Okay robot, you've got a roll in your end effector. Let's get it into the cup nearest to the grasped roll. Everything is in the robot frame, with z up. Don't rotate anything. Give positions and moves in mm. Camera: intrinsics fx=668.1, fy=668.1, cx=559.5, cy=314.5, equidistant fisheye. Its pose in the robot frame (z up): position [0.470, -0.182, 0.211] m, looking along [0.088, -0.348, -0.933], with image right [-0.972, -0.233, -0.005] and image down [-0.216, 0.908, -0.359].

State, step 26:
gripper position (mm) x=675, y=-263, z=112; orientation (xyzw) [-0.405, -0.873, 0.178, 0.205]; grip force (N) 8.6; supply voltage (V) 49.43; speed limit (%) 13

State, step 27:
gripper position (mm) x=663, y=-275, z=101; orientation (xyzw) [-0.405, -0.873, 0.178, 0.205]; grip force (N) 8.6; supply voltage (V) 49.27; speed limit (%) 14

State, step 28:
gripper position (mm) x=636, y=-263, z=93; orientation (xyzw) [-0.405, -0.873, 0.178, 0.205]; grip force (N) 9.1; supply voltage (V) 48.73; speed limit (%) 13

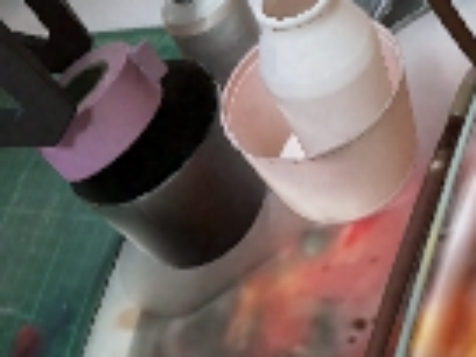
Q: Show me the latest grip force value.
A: 9.1 N
